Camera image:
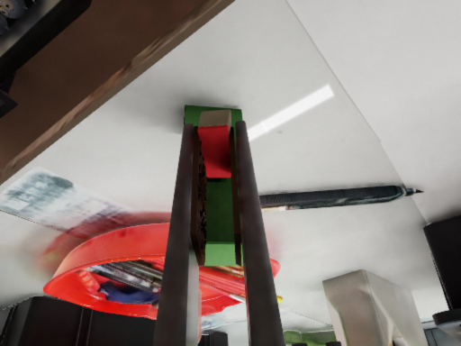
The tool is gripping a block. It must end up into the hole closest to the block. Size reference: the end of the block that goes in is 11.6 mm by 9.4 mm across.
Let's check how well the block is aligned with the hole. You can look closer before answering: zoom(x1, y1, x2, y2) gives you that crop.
zoom(150, 110, 280, 240)
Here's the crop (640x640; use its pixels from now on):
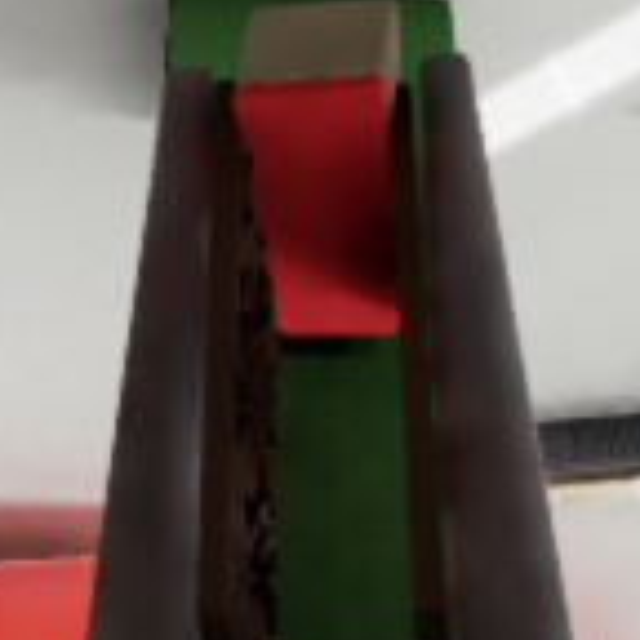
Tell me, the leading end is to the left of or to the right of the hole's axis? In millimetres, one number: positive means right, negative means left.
4.6
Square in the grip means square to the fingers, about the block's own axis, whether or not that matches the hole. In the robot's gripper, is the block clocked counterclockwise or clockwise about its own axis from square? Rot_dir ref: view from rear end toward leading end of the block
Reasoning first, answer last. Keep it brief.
Across its leading end, its midline runs from x=284, y=293 to x=402, y=299
Square in the fingers, that would run from x=284, y=300 to x=402, y=293
So it's rolled about 8° clockwise
=> Clockwise
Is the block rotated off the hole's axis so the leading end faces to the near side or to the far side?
Far side
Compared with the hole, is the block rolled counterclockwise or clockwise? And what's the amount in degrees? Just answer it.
9 degrees clockwise
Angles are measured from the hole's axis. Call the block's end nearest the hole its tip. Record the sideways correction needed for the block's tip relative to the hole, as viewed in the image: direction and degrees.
Left, 11°
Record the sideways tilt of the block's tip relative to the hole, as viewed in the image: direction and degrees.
Right, 11°
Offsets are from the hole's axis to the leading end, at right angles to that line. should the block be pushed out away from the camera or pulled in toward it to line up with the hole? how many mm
pushed out away from the camera, 7.0 mm
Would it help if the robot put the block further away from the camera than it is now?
Yes
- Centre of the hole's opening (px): x=294, y=298
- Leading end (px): x=343, y=296
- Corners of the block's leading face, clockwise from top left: x=291, y=253, x=407, y=259, x=397, y=341, x=277, y=335
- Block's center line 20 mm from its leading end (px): x=324, y=157
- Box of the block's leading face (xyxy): [277, 253, 407, 341]
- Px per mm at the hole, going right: 9.9
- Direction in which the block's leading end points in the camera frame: [0.05, 0.57, 0.82]
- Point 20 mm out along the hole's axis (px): x=317, y=167
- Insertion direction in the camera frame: [-0.15, 0.59, 0.79]
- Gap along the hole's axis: 10.9 mm
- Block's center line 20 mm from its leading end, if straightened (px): x=373, y=153
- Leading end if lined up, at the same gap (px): x=306, y=230
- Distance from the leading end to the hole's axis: 8.4 mm
